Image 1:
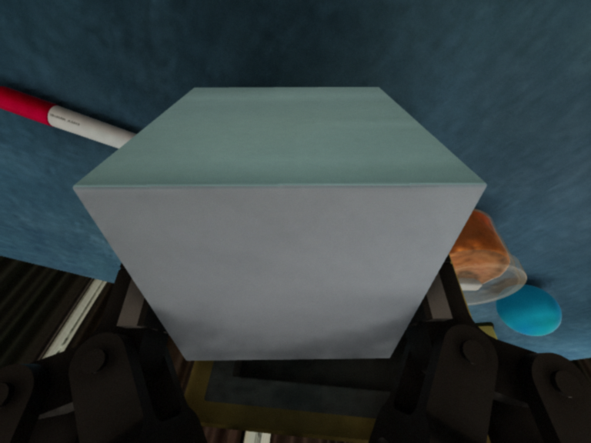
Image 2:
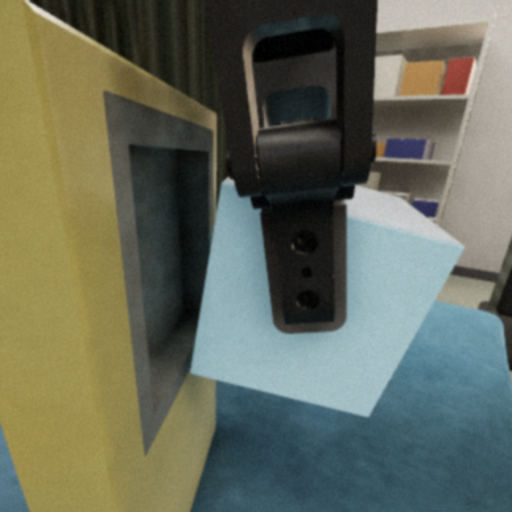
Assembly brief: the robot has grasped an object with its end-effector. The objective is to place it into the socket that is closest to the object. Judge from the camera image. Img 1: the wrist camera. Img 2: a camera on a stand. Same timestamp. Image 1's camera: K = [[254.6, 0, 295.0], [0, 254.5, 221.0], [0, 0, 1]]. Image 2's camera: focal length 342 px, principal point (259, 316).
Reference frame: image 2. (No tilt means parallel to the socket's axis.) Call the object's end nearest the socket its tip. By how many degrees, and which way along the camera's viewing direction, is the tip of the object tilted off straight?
4° toward the camera
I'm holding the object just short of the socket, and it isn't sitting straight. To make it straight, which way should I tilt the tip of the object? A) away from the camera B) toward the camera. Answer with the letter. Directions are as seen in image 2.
A
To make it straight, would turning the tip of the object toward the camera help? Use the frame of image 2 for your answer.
No
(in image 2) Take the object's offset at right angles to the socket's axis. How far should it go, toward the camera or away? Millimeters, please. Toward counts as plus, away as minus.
+18.6 mm
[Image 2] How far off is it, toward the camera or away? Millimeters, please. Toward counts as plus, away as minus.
-18.6 mm
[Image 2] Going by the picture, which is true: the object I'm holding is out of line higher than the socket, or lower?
higher
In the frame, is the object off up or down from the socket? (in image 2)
up
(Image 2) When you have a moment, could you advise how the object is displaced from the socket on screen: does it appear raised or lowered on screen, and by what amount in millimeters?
Raised, 4.4 mm
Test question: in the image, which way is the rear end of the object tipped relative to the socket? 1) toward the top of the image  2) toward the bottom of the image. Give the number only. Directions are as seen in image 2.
2
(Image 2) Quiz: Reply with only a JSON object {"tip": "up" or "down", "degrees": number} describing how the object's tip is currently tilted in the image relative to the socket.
{"tip": "up", "degrees": 10}
